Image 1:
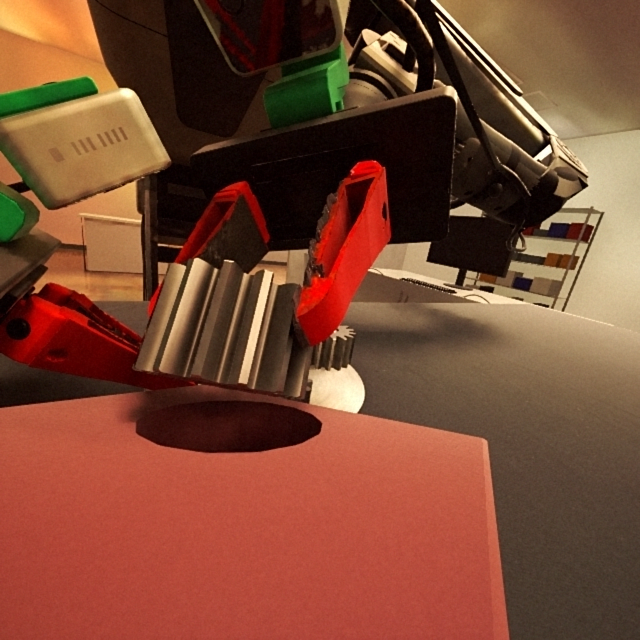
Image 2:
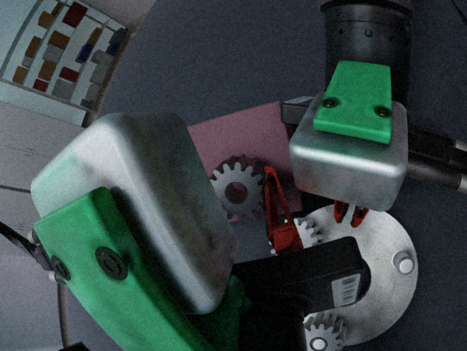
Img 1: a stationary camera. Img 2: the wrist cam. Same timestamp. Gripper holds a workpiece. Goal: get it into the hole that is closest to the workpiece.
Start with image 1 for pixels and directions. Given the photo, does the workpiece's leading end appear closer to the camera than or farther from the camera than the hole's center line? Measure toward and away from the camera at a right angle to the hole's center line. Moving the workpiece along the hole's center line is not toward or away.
Farther
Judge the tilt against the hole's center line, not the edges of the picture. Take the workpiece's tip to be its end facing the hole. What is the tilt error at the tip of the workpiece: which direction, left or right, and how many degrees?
Left, 8°
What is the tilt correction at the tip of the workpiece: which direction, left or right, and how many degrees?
Right, 8°
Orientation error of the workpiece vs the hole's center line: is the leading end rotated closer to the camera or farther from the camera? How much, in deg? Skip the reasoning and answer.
12° closer
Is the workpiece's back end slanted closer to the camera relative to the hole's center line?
No
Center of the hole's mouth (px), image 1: (236, 419)
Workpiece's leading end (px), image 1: (223, 386)
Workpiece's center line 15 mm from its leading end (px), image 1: (237, 330)
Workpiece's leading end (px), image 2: (242, 181)
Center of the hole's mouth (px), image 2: (239, 182)
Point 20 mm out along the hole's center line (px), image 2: (232, 185)
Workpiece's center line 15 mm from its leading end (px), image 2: (238, 187)
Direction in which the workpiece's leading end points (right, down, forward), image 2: [0.19, -0.29, 0.94]
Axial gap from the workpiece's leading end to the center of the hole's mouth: 7.8 mm
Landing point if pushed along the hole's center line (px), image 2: (244, 180)
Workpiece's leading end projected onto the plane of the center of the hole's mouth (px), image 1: (220, 417)
